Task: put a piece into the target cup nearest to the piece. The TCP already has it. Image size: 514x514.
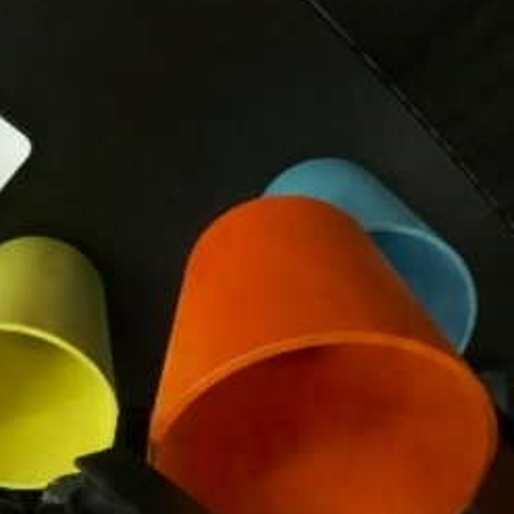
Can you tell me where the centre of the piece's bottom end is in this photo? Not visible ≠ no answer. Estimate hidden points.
(281, 279)
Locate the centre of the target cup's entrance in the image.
(366, 328)
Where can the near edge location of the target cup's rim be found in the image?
(338, 237)
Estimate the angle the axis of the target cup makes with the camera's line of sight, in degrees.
38°
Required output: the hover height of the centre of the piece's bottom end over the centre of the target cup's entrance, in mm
5.2 mm
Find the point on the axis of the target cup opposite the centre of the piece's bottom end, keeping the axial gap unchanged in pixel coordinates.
(370, 338)
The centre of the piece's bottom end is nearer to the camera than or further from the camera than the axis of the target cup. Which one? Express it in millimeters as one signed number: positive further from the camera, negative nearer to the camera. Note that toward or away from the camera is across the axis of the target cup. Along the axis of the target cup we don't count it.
-32.4
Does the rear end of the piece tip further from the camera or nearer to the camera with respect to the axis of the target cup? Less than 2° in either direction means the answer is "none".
none
